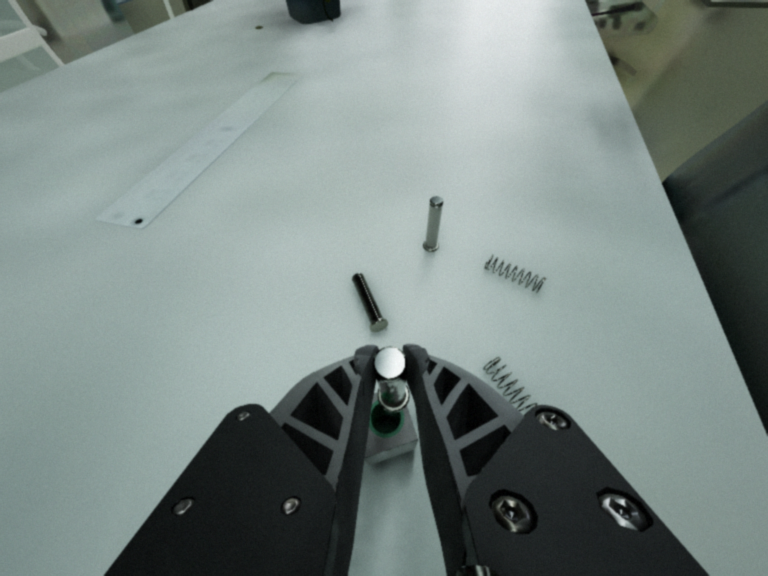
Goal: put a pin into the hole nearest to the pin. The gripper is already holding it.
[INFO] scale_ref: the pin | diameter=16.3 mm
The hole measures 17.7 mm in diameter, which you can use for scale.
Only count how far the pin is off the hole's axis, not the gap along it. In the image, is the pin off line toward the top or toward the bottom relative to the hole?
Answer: Toward the top
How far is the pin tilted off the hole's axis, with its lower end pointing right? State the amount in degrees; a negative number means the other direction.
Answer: 1
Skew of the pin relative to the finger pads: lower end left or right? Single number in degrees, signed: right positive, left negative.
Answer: 1
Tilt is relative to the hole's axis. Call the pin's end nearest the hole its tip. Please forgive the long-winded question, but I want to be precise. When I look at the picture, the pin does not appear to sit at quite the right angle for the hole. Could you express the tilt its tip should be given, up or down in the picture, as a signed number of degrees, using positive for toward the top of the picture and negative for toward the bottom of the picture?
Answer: -5°
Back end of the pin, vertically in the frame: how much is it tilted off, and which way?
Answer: 5°, down
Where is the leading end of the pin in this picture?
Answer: (393, 395)
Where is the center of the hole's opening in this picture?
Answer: (385, 417)
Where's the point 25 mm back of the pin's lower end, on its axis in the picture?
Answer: (392, 384)
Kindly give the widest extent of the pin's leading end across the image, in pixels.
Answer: 34
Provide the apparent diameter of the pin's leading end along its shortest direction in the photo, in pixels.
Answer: 32
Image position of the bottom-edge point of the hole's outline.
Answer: (385, 433)
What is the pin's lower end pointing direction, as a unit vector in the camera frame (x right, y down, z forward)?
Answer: [0.05, 0.50, 0.86]
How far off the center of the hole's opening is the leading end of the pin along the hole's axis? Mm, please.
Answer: Can't tell exactly from nearly end-on: roughly 24 to 44 mm. A side view would help.
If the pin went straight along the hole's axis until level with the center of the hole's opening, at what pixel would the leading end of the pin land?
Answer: (394, 410)
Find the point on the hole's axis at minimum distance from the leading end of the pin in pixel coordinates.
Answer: (383, 403)
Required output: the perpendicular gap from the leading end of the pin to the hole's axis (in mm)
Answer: 6
